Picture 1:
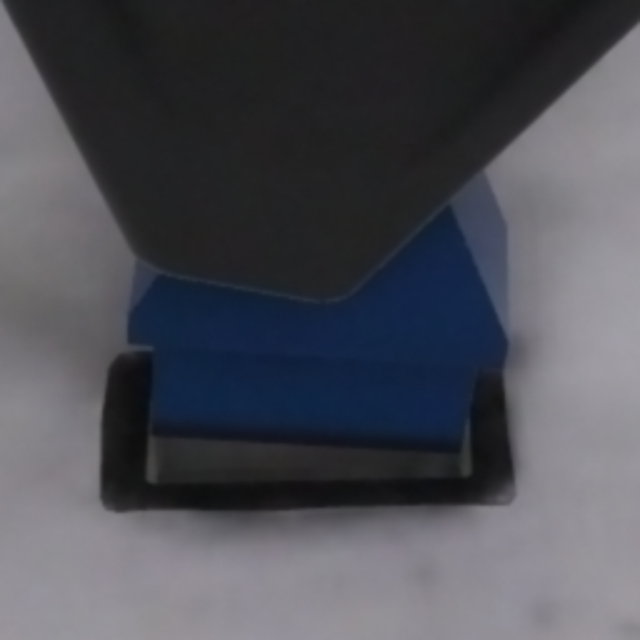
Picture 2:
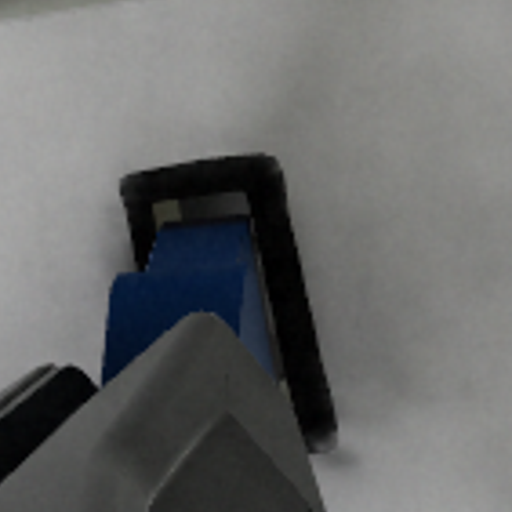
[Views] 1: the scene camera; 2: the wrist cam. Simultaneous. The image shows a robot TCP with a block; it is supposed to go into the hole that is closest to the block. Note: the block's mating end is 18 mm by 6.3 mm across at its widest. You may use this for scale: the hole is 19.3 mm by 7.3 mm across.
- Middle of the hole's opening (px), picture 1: x=311, y=432
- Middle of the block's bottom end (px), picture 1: x=310, y=403
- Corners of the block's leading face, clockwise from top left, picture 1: x=160, y=352, x=461, y=372, x=461, y=454, x=150, y=436
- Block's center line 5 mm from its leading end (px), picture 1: x=316, y=350
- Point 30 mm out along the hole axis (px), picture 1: x=310, y=75
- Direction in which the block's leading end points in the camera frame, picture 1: [-0.20, 0.67, 0.71]
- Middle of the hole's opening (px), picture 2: x=223, y=317
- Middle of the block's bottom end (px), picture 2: x=226, y=329
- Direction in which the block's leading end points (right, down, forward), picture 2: [0.16, -0.47, 0.87]
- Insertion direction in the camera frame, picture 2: [0.18, -0.41, 0.89]
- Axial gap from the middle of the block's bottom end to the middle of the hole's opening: 2.2 mm
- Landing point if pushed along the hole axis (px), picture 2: x=230, y=316
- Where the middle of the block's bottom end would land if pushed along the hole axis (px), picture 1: x=310, y=425

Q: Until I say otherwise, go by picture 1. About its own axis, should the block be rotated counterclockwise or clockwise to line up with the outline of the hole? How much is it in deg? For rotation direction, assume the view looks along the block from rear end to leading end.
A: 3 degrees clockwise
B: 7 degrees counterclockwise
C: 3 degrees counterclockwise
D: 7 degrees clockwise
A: C

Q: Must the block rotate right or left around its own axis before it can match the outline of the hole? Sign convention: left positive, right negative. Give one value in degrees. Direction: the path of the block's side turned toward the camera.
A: -3

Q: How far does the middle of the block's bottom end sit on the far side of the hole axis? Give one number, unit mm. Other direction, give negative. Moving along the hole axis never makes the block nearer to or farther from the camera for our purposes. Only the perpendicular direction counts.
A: 0.5

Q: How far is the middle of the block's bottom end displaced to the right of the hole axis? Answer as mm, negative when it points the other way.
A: 0.0

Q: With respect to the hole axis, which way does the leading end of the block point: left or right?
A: Left
